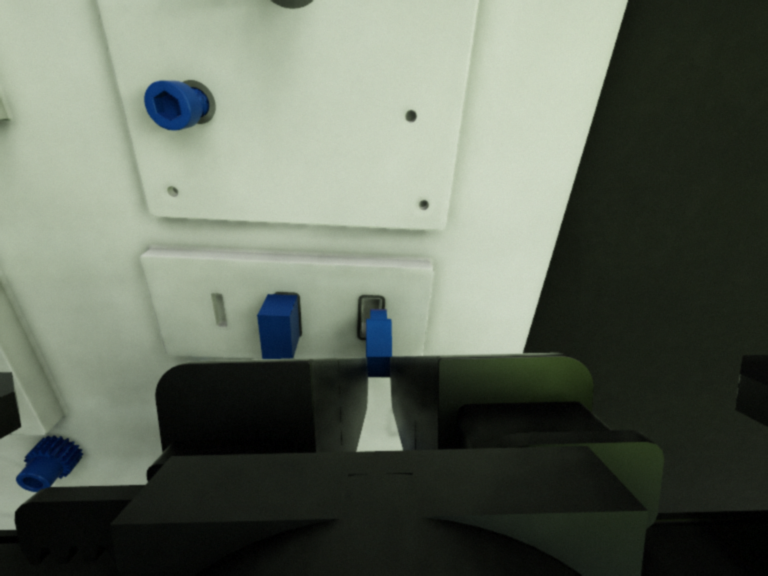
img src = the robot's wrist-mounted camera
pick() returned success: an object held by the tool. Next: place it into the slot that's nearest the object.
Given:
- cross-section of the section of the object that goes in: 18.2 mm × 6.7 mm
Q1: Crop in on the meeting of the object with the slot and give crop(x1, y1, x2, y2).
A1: crop(330, 280, 460, 410)
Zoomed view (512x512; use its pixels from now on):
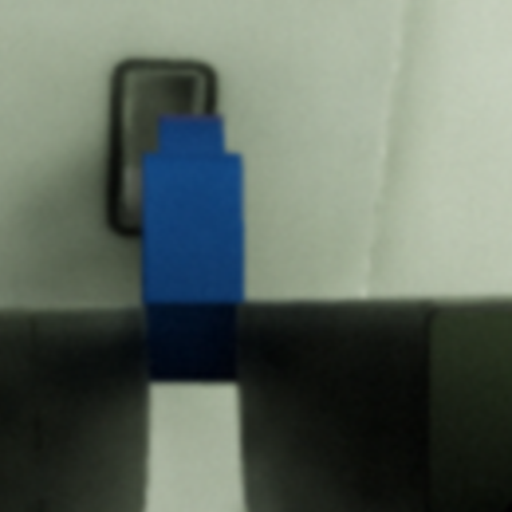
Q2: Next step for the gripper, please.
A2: Move the object 3.0 mm left and 1.6 mm to the near side. Then guide it straight in.
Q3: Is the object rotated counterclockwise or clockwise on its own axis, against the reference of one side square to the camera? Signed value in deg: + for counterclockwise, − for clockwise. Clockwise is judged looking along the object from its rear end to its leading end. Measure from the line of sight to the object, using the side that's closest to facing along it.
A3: -2
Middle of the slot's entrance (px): (160, 151)
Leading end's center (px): (188, 187)
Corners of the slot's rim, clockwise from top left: (129, 73), (200, 76), (190, 225), (123, 223)
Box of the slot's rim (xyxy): [123, 73, 200, 225]
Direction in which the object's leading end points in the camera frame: [-0.03, -0.47, 0.88]
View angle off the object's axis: 34°
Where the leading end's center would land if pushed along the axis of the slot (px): (188, 164)
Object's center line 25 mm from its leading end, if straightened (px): (190, 341)
